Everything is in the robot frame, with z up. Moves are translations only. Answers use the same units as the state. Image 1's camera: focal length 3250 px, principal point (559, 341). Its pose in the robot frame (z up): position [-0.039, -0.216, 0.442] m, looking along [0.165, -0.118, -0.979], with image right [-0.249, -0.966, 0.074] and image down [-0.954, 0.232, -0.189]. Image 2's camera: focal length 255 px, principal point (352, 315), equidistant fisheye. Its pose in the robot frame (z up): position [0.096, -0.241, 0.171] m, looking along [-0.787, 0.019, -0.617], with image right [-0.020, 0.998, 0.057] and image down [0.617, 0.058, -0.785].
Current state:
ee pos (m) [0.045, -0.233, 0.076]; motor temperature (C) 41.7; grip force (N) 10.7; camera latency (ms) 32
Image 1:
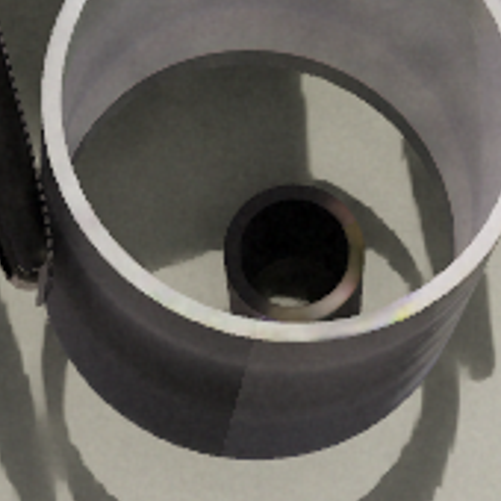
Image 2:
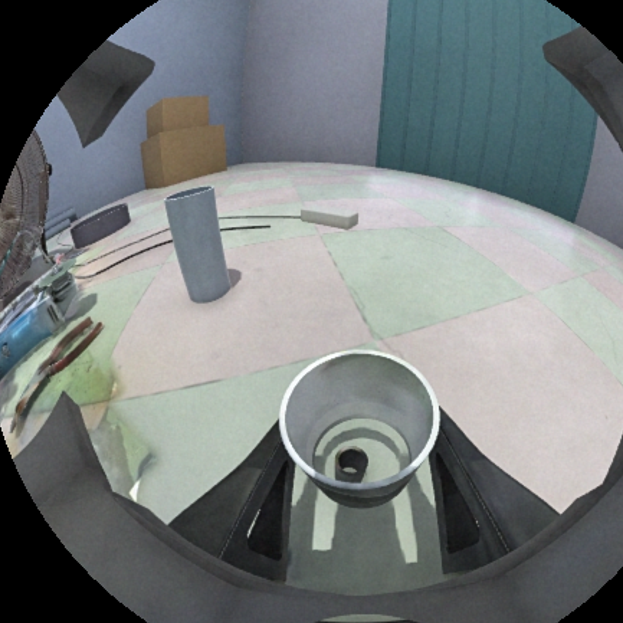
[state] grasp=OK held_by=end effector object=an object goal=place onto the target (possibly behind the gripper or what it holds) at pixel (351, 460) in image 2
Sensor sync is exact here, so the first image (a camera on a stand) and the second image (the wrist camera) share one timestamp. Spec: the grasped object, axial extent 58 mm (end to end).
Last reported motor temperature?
41.7 C
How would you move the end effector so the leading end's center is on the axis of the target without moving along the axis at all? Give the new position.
[0.044, -0.238, 0.076]
